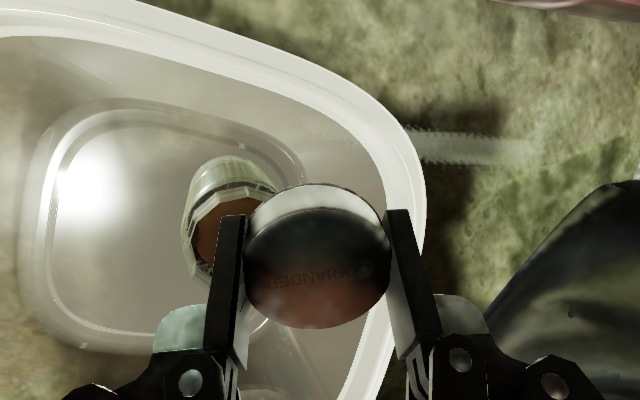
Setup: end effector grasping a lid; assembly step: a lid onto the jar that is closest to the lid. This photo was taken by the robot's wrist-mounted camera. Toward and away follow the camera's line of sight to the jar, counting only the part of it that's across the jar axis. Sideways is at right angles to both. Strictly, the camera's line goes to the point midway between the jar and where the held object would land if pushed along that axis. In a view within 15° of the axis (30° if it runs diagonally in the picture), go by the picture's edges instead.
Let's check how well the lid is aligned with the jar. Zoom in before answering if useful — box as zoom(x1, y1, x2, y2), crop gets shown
zoom(130, 10, 520, 400)
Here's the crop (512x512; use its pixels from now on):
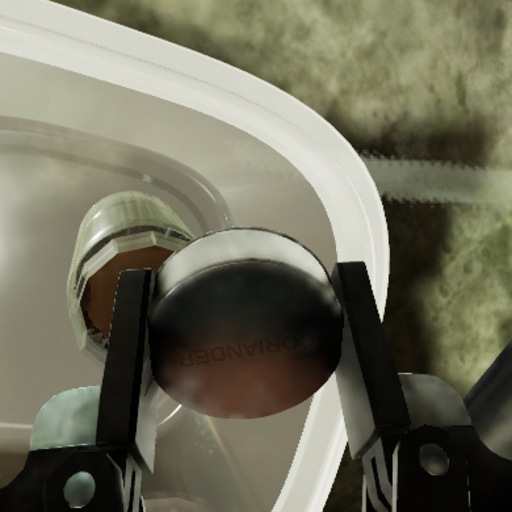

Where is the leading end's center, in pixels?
[241, 309]

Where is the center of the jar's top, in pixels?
[151, 313]

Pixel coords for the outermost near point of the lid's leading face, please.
[203, 232]

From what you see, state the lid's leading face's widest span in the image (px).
187

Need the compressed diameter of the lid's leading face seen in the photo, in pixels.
154

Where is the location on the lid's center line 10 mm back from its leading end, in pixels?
[244, 335]

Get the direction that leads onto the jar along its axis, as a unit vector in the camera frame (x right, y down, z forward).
[-0.29, -0.24, 0.93]

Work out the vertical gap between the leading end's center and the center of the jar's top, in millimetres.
9.6

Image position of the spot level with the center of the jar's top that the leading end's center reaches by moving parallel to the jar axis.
[231, 296]

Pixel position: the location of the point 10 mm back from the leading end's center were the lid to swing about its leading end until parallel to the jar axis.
[254, 325]

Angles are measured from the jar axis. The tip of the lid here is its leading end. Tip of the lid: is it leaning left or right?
Right.

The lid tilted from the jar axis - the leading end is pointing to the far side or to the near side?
Near side

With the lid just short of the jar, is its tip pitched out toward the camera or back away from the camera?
Out toward the camera
